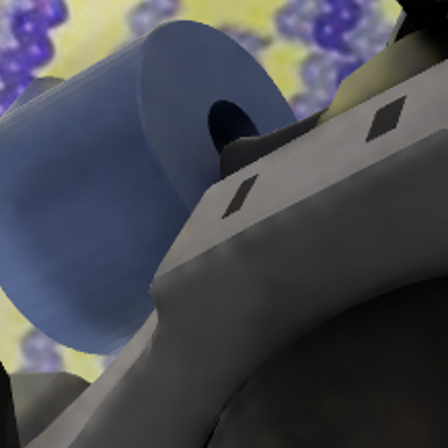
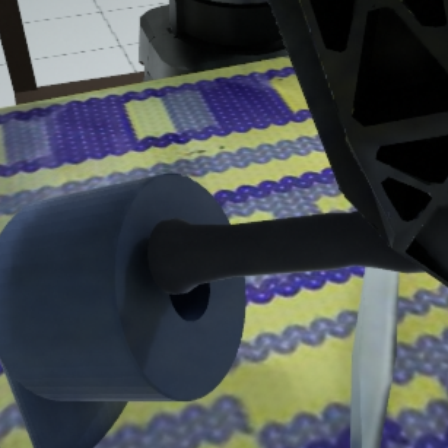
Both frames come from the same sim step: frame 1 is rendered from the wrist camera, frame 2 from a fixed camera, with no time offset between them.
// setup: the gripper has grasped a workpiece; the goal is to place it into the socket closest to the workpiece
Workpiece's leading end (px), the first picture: [245, 185]
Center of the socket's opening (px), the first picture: [238, 139]
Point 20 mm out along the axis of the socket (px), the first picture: [326, 91]
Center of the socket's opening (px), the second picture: [189, 285]
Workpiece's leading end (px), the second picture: [167, 256]
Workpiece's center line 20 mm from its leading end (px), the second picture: [252, 248]
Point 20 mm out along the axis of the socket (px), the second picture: [268, 277]
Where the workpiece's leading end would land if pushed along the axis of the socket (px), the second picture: [156, 258]
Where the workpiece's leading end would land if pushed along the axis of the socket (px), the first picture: [231, 192]
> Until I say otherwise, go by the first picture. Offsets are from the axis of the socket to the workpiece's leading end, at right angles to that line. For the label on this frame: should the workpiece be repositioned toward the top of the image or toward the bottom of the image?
Top
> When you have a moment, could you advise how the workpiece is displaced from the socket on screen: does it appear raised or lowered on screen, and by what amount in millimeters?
Lowered, 7.9 mm
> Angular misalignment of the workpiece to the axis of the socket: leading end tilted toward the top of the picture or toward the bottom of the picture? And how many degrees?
1° down
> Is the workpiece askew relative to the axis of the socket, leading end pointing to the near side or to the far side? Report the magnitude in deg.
2° to the near side
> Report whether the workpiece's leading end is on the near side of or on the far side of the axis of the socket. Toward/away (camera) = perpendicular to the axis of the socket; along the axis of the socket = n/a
Near side
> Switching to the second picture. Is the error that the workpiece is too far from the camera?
No
